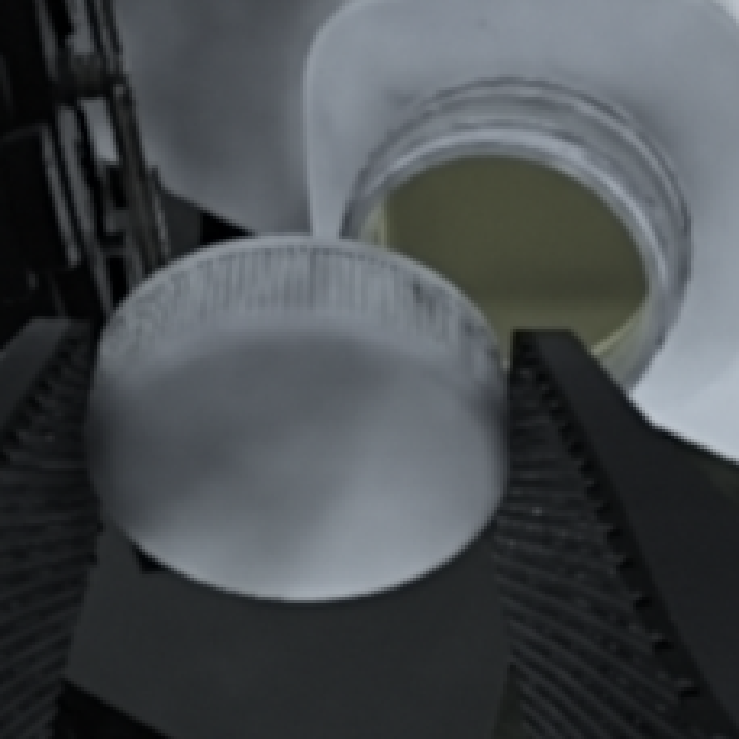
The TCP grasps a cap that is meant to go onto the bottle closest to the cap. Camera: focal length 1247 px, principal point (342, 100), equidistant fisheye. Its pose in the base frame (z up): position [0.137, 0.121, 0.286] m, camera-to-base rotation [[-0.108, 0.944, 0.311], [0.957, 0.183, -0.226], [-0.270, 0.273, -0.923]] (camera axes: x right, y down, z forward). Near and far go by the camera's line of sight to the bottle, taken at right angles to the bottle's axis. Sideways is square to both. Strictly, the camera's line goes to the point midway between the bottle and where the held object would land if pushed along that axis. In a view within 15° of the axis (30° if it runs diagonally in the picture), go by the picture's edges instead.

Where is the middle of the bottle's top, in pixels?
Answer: (496, 303)

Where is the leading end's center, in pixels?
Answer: (300, 394)

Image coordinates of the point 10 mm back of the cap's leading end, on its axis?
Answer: (297, 470)

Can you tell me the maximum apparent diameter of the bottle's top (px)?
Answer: 337

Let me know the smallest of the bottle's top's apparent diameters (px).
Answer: 301

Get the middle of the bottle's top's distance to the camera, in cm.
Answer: 13.1 cm

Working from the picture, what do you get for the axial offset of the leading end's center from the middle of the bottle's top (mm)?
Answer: 16.3

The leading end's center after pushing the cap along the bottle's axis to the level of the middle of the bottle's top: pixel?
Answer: (345, 322)

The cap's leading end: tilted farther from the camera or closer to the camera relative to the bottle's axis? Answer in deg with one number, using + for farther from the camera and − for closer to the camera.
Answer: -8.5

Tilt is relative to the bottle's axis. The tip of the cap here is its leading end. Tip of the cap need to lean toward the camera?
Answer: No

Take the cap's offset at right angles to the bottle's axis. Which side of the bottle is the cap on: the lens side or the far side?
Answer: the far side

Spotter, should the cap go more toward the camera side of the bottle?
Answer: Yes

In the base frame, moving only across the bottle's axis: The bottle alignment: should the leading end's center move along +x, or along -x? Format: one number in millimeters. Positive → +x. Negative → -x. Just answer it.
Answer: -6.1

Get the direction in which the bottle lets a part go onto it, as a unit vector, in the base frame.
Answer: [0.00, 0.00, -1.00]

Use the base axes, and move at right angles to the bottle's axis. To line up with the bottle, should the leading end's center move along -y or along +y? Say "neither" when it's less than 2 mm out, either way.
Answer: +y

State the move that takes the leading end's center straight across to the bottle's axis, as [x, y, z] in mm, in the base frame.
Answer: [-6.1, 15.7, 0.0]

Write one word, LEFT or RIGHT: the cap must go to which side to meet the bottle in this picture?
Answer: RIGHT

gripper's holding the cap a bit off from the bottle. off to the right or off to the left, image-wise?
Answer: to the left

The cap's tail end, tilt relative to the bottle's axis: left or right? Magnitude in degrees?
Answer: 19.6° right

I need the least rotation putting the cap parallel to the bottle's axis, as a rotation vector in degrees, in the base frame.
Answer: [17, -13, 0]
